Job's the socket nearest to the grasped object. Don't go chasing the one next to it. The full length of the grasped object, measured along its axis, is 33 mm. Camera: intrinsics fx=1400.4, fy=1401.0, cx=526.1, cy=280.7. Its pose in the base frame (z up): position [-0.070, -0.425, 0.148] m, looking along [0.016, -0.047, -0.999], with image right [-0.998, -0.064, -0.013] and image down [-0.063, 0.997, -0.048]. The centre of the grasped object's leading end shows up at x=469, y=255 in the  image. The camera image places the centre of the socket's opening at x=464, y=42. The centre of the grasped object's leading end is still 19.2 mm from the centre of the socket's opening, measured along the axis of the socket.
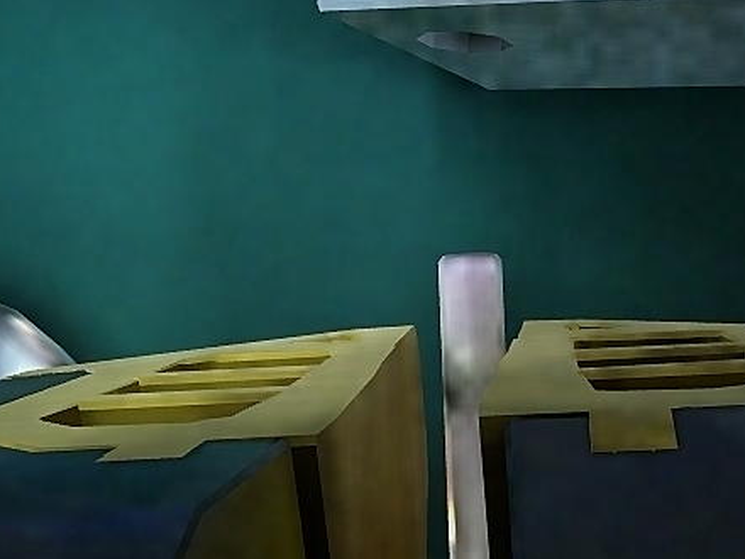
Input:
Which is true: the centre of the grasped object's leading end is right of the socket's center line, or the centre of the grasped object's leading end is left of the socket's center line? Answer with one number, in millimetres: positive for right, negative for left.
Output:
1.7
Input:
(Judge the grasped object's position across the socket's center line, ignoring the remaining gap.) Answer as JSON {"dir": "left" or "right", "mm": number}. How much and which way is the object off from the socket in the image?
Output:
{"dir": "right", "mm": 1.7}
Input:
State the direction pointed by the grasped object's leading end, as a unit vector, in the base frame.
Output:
[0.11, -0.99, -0.01]
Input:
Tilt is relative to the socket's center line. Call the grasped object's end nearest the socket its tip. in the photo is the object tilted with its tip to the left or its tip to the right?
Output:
left
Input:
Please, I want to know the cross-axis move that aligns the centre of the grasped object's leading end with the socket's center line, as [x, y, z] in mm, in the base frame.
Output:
[1.8, 0.0, -1.7]
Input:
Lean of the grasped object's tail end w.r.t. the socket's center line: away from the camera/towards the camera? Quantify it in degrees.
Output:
Towards, 1 degree
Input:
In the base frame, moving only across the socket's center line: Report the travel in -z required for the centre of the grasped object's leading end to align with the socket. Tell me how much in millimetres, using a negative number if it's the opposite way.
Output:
1.7
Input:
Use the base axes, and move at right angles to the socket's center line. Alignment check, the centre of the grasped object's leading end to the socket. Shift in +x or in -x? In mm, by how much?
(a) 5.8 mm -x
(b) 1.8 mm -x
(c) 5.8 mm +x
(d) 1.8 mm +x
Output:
d
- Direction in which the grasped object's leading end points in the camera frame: [-0.04, -1.00, 0.06]
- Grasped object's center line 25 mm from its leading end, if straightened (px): x=450, y=540
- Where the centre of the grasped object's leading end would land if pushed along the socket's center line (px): x=483, y=39
